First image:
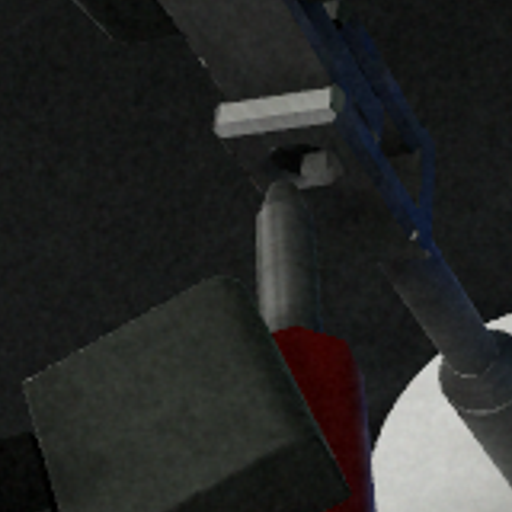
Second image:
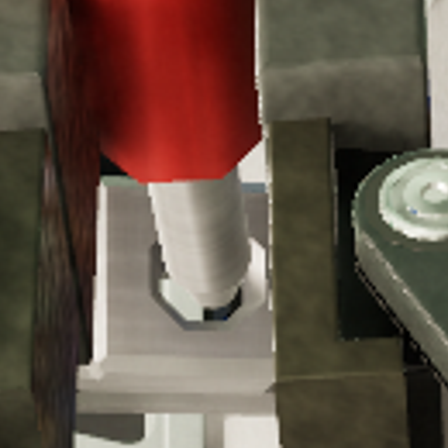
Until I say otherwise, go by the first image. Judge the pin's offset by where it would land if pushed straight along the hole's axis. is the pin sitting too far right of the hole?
no
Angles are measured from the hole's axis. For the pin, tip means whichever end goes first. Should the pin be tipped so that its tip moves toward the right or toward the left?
Its tip should move toward the right.
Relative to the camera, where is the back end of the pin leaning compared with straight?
Toward the camera
